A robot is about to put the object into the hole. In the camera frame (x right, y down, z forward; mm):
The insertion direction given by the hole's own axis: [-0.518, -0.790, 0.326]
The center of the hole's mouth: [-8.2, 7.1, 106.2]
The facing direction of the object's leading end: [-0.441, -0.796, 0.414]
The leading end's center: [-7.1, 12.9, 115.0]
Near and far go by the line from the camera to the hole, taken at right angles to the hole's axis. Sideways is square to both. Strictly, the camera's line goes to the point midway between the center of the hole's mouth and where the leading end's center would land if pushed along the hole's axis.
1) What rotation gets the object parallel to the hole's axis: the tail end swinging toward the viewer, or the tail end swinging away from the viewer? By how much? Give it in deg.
Away, 5°

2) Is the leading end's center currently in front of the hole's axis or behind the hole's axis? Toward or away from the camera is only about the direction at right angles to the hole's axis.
Behind

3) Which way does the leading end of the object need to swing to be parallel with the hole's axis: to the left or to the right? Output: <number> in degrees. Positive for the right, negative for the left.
-5
